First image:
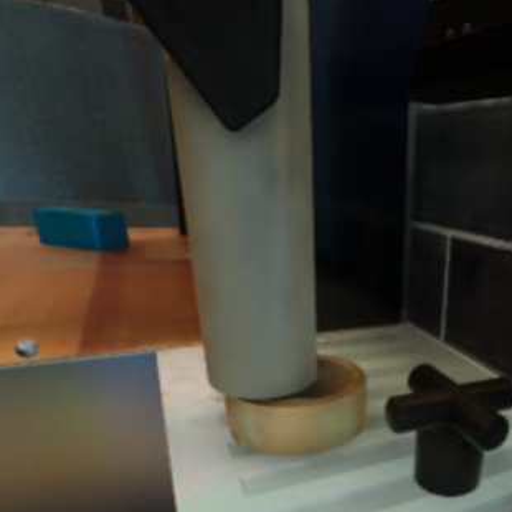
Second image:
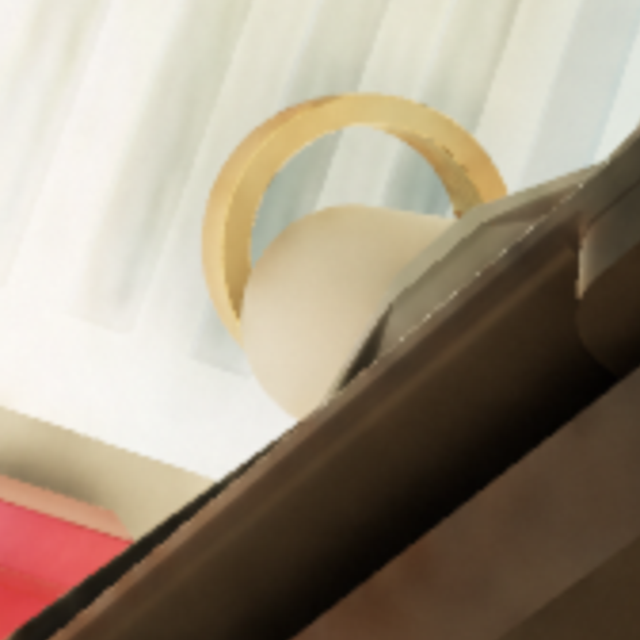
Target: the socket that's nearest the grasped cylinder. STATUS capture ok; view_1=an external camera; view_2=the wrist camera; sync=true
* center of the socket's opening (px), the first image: (297, 376)
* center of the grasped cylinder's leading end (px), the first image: (264, 376)
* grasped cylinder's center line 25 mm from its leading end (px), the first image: (257, 290)
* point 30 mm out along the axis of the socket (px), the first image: (291, 274)
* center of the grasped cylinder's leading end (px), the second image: (350, 317)
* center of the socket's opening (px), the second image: (372, 249)
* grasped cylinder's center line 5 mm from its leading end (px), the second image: (361, 322)
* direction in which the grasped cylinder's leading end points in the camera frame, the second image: [-0.26, 0.03, 0.97]
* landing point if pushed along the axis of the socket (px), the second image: (347, 316)
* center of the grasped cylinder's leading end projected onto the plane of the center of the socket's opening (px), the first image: (264, 381)

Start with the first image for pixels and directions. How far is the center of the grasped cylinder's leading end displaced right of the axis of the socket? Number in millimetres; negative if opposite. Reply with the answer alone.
-9.1

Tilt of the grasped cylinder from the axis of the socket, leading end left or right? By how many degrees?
0.9 deg left

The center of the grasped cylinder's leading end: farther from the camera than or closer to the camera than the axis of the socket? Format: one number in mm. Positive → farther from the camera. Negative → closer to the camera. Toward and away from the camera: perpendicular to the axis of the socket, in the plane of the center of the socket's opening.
-1.8

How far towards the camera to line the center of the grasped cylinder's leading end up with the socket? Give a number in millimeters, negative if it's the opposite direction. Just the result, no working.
-1.8
